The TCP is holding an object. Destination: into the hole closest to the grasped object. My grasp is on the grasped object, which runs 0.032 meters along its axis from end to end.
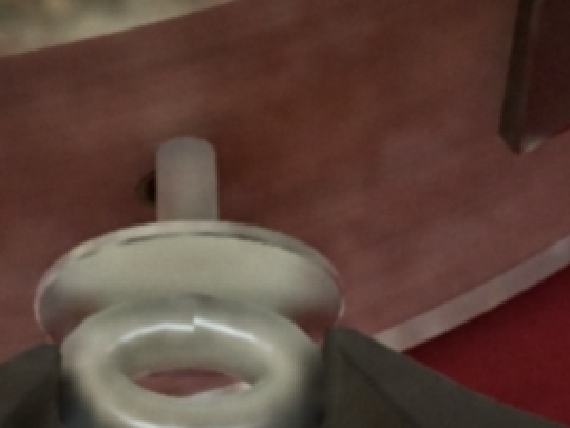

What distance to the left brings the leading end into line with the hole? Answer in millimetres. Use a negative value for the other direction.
1.9

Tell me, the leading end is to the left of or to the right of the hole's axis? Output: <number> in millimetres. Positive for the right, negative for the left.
1.9

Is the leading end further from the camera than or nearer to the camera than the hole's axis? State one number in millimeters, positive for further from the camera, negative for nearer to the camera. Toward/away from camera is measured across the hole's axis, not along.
-7.8

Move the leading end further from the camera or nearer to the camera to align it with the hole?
Further

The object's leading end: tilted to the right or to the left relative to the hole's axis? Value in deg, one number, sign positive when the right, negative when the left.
12

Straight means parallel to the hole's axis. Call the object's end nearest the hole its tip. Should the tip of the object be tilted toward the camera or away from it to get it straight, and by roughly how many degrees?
Toward the camera, 3°

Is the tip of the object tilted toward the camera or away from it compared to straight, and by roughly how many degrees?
Away from the camera, 3°

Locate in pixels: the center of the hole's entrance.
(174, 186)

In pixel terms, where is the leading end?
(186, 153)

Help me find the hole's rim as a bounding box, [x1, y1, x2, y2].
[144, 169, 205, 204]

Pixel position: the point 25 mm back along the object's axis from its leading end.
(192, 401)

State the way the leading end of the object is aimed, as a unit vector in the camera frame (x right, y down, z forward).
[-0.03, -0.80, 0.60]

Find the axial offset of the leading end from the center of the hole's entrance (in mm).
1.3 mm

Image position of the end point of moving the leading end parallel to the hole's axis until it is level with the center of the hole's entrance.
(182, 141)

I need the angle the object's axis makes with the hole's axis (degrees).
13 degrees
